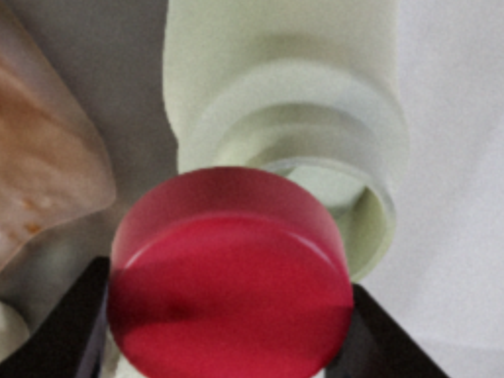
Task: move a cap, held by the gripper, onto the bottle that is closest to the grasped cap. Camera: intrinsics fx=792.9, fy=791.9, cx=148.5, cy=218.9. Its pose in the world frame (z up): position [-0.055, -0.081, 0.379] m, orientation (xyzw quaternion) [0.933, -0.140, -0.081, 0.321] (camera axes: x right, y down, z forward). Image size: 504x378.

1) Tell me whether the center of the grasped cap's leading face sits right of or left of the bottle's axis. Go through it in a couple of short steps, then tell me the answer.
Leading end at (226, 265), bottle at (302, 233)
Gap along the axis ≈ 11.8 mm
Pushed straight on, it lands at (225, 221)
Its miss has a component of 75.5 px left
Scale that way ≈ 5.66 px/mm
Offset = 75.5 / 5.66 = 13.3 mm
Answer: left
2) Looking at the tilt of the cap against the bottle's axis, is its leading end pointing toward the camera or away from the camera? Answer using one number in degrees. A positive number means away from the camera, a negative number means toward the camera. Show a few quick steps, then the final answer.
If it were straight, the cap would be seen about 42° from end-on
It's seen about 37° from end-on
Its rear end leans 42 - 37 = 5° toward the camera, so its leading end points away from the camera
Answer: 5
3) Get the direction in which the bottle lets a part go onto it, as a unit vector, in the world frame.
[0.00, 0.00, -1.00]
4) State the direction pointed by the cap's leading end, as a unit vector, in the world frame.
[-0.03, -0.08, -1.00]
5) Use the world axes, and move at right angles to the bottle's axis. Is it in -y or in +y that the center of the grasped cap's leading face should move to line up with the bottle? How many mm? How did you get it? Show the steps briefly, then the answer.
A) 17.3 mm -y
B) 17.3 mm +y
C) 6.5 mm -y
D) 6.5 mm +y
Move right ≈ 13.3 mm, along [0.99, -0.17, 0.00]
Move away from the camera ≈ 4.3 mm, along [-0.17, -0.99, 0.00]
y: 13.3 × -0.17 + 4.3 × -0.99 = -6.5 mm
Answer: C
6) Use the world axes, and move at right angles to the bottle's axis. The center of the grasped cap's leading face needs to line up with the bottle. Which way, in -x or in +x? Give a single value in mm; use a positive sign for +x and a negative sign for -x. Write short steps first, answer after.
Move right ≈ 13.3 mm, along [0.99, -0.17, 0.00]
Move away from the camera ≈ 4.3 mm, along [-0.17, -0.99, 0.00]
x: 13.3 × 0.99 + 4.3 × -0.17 = 12.4 mm
Answer: 12.4
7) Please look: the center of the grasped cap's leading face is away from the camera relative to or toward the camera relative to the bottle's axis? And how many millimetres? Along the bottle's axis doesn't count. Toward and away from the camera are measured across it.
toward, 4.3 mm
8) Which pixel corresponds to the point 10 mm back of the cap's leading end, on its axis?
(227, 303)
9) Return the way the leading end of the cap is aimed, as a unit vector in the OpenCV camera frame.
[0.06, -0.55, 0.83]
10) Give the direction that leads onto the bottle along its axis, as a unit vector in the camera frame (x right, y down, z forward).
[0.06, -0.62, 0.78]
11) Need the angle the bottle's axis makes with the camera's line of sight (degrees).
40 degrees
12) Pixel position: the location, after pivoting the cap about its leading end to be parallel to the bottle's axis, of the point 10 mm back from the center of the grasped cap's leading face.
(227, 307)
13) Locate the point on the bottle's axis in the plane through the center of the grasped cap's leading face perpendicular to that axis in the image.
(308, 278)
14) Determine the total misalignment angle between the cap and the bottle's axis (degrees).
5 degrees
